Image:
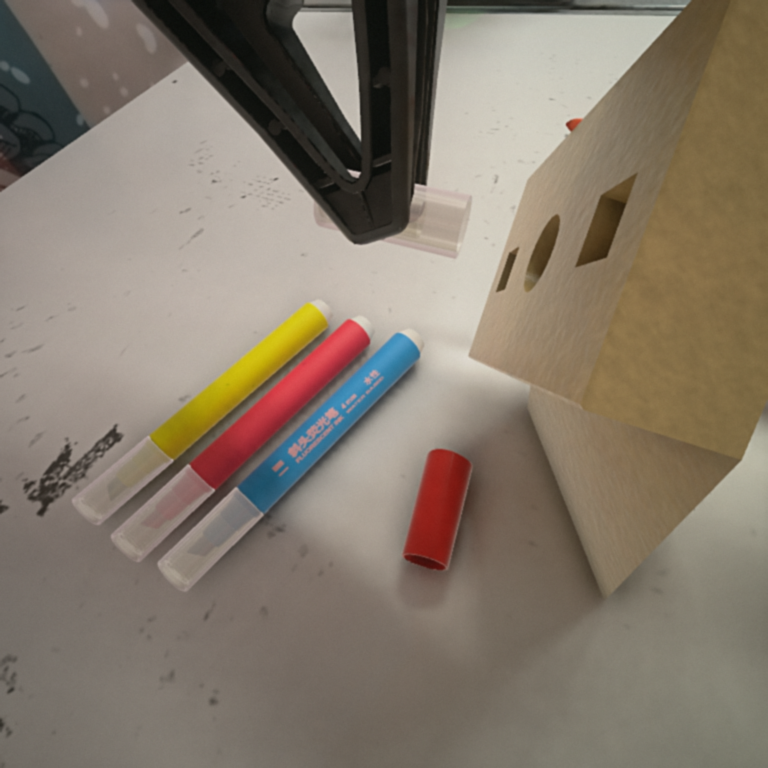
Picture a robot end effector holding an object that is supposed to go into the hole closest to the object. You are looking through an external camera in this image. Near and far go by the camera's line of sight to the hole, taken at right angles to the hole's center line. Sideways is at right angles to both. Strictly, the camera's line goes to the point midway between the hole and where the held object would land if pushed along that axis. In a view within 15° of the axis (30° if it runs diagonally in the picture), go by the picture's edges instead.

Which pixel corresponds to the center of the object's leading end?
(463, 227)
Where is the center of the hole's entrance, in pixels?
(540, 254)
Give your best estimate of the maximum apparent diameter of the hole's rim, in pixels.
84
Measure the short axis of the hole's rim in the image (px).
18
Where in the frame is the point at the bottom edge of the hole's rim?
(525, 292)
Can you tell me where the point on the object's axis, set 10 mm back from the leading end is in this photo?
(424, 219)
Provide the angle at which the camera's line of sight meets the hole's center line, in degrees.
77
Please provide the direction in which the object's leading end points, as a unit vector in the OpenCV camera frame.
[0.95, 0.27, -0.18]
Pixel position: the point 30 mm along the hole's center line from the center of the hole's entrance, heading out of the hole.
(425, 217)
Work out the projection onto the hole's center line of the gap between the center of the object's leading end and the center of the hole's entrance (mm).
20
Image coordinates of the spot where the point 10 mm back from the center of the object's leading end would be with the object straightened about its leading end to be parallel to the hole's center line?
(424, 215)
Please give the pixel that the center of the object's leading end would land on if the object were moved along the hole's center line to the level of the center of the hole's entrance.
(542, 253)
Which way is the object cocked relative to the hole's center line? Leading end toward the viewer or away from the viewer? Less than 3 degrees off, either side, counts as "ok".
Toward
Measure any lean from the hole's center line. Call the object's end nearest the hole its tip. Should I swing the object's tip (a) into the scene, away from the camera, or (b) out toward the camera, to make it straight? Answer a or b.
a
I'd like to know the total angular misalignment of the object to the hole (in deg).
11
